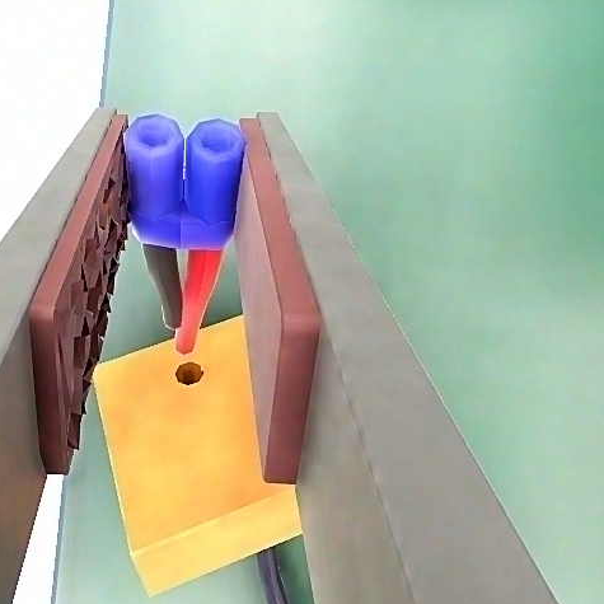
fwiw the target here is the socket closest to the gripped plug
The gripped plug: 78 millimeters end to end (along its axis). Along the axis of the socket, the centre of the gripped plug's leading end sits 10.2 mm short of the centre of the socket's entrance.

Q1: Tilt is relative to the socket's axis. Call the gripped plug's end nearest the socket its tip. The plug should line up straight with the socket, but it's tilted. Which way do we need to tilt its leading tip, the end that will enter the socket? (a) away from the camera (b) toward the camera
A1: b
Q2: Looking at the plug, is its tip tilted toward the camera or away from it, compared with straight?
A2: away
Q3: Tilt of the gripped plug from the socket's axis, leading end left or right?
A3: Left
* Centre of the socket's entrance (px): (189, 373)
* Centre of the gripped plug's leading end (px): (184, 349)
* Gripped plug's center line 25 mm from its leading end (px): (186, 303)
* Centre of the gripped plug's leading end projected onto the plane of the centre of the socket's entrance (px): (190, 373)
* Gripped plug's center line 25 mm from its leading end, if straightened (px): (168, 278)
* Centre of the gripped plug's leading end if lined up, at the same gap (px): (183, 348)
